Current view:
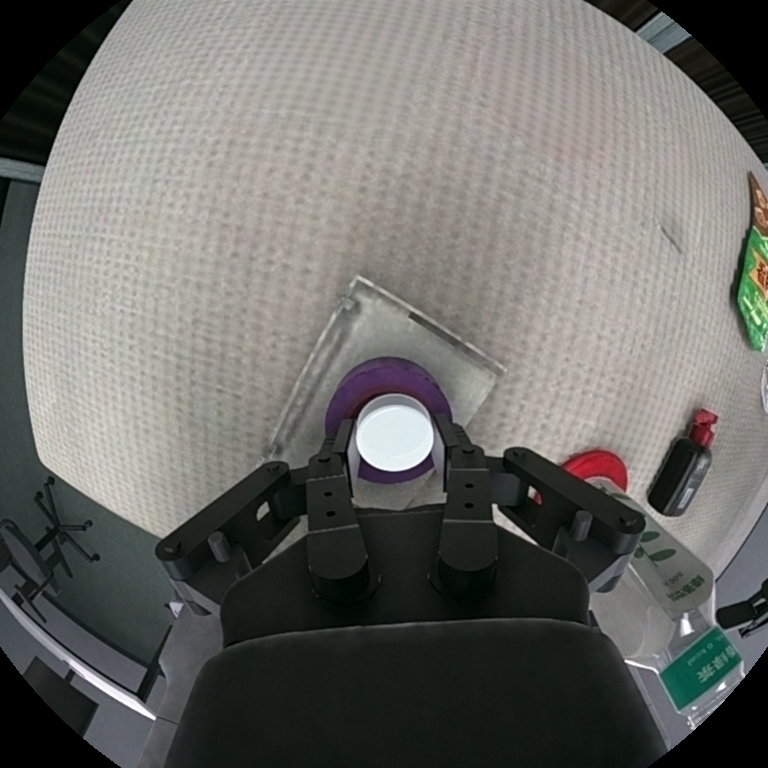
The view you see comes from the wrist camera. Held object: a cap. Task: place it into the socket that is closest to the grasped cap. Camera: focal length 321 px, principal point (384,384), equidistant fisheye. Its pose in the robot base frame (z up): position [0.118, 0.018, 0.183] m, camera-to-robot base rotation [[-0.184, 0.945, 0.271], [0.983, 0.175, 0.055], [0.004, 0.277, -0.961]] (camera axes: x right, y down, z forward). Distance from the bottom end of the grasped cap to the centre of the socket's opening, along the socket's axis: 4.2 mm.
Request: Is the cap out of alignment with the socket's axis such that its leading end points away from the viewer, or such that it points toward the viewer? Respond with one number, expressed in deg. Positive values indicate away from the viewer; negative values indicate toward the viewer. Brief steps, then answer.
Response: Leading end at (394,427)
10 mm back along its center line: (394,437)
If it were straight, that would be at (394,435)
The difference has a component of 2.1 px away from the viewer
At about 1.88 px/mm, that's 2.1 / 1.88 = 1.1 mm
Its tail end leans asin(1.1 / 10) = 6° that way, so its leading end points toward the viewer
Answer: -6
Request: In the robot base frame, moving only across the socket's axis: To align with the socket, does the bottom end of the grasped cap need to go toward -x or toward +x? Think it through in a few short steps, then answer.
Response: Move to the right ≈ -2.7 mm, along [-0.25, 0.97, 0.00]
Move away from the viewer ≈ 3.6 mm, along [0.97, 0.25, 0.00]
x: -2.7 × -0.25 + 3.6 × 0.97 = 4.2 mm
Answer: +x
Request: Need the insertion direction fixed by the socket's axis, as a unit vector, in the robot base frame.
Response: [0.00, 0.00, -1.00]
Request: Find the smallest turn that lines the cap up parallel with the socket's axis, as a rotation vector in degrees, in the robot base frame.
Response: [2, -6, 0]
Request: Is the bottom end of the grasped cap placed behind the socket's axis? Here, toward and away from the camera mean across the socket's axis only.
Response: no
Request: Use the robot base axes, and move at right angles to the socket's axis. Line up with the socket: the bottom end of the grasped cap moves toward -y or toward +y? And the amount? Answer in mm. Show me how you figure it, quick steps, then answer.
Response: Move to the right ≈ -2.7 mm, along [-0.25, 0.97, 0.00]
Move away from the viewer ≈ 3.6 mm, along [0.97, 0.25, 0.00]
y: -2.7 × 0.97 + 3.6 × 0.25 = -1.7 mm
Answer: 1.7 mm -y
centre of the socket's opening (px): (389,430)
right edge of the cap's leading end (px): (430,424)
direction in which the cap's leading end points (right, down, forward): [-0.01, -0.38, 0.92]
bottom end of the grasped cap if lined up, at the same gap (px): (389,434)
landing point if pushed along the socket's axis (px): (393,424)
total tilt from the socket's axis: 6°
